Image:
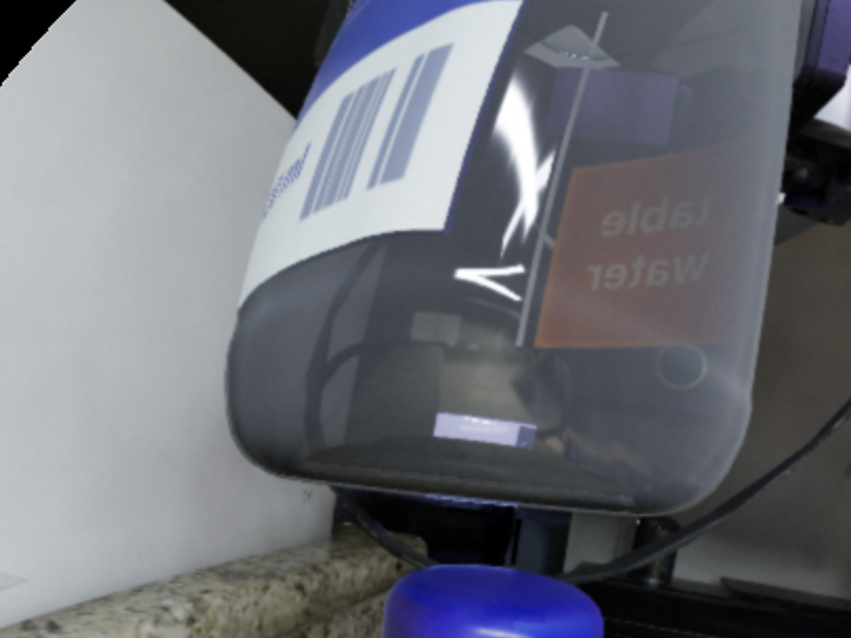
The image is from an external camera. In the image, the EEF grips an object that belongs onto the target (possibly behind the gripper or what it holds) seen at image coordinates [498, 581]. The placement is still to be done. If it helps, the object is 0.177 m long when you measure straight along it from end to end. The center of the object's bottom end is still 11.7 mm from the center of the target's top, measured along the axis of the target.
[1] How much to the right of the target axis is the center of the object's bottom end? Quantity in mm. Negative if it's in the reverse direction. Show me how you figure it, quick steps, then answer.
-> Bottom at (466, 490), target at (498, 581)
Gap along the axis ≈ 11.7 mm
Pushed straight on, it lands at (455, 578)
Its miss has a component of 42.7 px to the left
Scale that way ≈ 7.37 px/mm
Offset = 42.7 / 7.37 = 5.8 mm
So: -5.8

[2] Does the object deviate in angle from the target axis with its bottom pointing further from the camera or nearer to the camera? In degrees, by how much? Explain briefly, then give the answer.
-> If it were straight, the object would be seen about 86° from end-on
It's seen about 88° from end-on
Its top leans 88 - 86 = 2° further from the camera, so its bottom points nearer to the camera
So: nearer, 2°

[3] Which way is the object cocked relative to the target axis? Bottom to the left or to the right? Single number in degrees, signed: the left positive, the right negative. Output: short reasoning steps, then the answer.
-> Bottom at (466, 490)
50 mm back along its center line: (536, 145)
If it were straight, that would be at (544, 143)
The difference has a component of 7.8 px to the left
At about 7.12 px/mm, that's 7.8 / 7.12 = 1.1 mm
Its top leans asin(1.1 / 50) = 1° that way, so its bottom points to the right
So: -1
